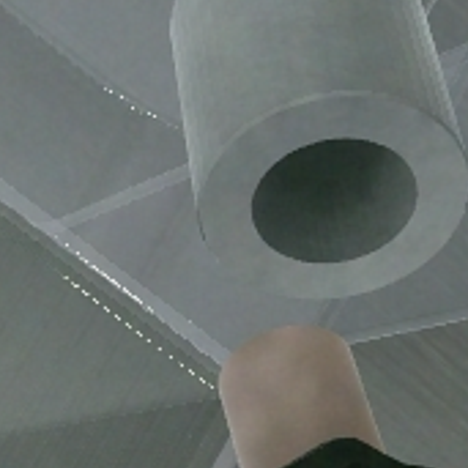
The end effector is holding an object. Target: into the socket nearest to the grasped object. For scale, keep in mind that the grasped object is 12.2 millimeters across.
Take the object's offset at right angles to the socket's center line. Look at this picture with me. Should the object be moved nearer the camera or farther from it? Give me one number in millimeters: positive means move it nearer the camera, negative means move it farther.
-7.6 mm
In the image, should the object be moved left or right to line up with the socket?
Right
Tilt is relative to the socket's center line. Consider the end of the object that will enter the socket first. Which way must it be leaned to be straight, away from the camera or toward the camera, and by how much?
Away from the camera, 3°
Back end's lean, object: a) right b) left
a
